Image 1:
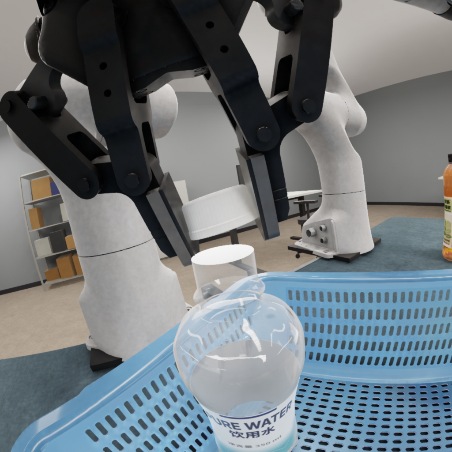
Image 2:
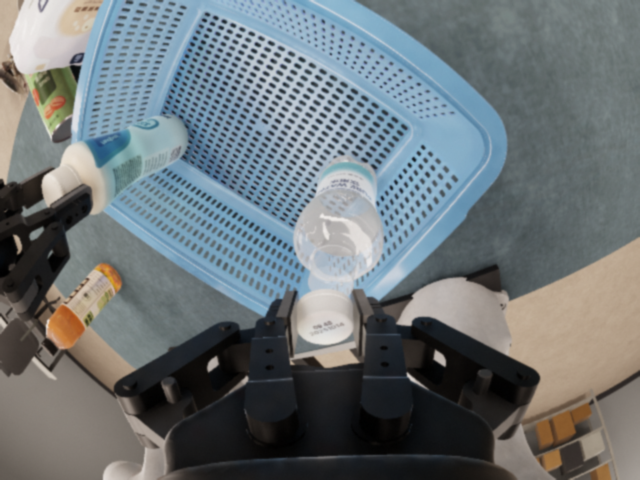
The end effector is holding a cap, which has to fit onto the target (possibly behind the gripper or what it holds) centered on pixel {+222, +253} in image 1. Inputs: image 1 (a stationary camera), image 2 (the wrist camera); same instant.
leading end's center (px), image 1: (224, 227)
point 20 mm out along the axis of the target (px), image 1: (213, 202)
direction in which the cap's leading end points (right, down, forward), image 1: [0.32, 0.94, 0.10]
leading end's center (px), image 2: (324, 308)
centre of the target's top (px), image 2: (330, 284)
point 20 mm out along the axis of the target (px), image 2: (325, 311)
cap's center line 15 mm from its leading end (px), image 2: (325, 330)
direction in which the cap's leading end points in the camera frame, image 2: [-0.02, -0.58, 0.81]
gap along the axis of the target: 8.2 mm
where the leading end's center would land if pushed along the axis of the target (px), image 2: (326, 297)
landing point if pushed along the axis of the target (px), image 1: (227, 246)
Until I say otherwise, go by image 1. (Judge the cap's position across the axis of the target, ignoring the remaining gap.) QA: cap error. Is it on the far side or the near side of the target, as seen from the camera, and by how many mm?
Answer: Far side, 10.3 mm
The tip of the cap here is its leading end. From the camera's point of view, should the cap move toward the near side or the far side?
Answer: Toward the near side.
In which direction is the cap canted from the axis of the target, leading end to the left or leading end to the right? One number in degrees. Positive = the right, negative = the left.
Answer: +9
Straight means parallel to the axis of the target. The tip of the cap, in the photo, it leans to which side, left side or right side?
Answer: right
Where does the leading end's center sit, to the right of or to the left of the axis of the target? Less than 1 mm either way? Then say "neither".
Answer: right
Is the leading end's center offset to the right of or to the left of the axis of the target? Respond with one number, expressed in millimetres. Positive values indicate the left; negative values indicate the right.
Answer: -2.6
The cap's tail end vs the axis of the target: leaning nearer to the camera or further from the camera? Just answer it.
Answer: further
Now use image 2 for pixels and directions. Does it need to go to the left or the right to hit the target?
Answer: right
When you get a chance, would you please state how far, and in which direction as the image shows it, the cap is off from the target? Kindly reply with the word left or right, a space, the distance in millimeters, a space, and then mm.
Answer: left 0.8 mm
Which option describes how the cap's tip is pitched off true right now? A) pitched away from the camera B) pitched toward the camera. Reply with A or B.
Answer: B
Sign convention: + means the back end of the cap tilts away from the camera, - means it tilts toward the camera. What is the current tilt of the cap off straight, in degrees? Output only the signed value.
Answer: +2
